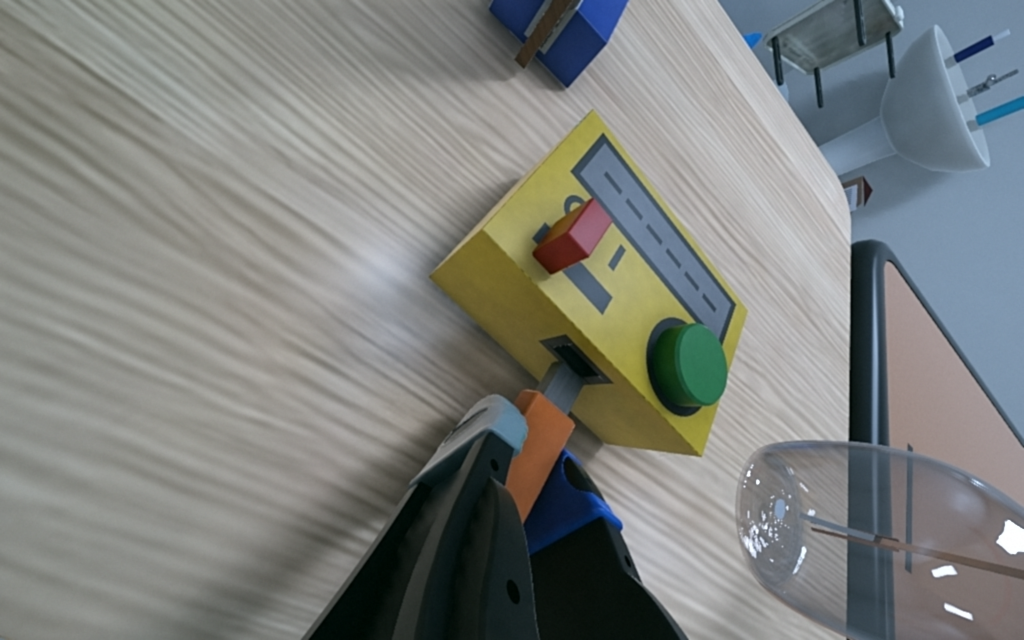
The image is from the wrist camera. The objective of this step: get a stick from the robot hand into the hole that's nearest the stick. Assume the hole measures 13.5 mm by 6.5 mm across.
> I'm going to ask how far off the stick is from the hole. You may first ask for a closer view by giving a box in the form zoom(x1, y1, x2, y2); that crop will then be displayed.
zoom(470, 310, 670, 510)
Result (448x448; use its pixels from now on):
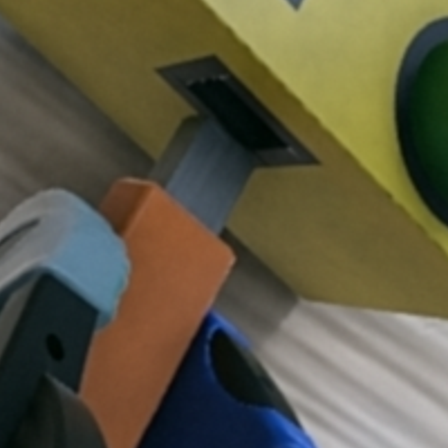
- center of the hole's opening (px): (235, 115)
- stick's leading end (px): (223, 135)
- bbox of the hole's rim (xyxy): [187, 79, 285, 148]
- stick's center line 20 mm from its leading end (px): (158, 249)
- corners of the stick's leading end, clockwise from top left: (186, 110), (208, 111), (260, 160), (236, 158)
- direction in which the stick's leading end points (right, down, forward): [0.52, -0.76, 0.38]
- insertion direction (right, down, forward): [0.52, -0.72, 0.47]
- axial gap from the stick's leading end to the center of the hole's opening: 0.0009 m
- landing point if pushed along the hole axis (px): (225, 131)
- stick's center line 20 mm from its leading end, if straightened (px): (160, 245)
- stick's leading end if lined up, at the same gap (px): (233, 120)

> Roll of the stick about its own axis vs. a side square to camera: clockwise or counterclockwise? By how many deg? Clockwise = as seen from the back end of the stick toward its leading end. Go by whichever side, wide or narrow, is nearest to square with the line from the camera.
35 deg clockwise

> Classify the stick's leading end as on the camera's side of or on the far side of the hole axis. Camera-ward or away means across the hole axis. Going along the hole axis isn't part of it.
far side

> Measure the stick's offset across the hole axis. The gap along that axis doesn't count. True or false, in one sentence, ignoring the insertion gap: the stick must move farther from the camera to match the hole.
False, it must not move farther from the camera.

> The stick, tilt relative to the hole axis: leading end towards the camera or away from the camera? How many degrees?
6 deg towards

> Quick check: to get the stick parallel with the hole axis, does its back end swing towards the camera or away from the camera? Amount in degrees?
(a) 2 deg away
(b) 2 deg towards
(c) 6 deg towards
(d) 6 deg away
c

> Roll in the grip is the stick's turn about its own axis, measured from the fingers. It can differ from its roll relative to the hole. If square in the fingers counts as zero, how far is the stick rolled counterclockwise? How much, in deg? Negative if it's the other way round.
0

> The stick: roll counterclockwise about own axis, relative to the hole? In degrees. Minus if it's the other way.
-4
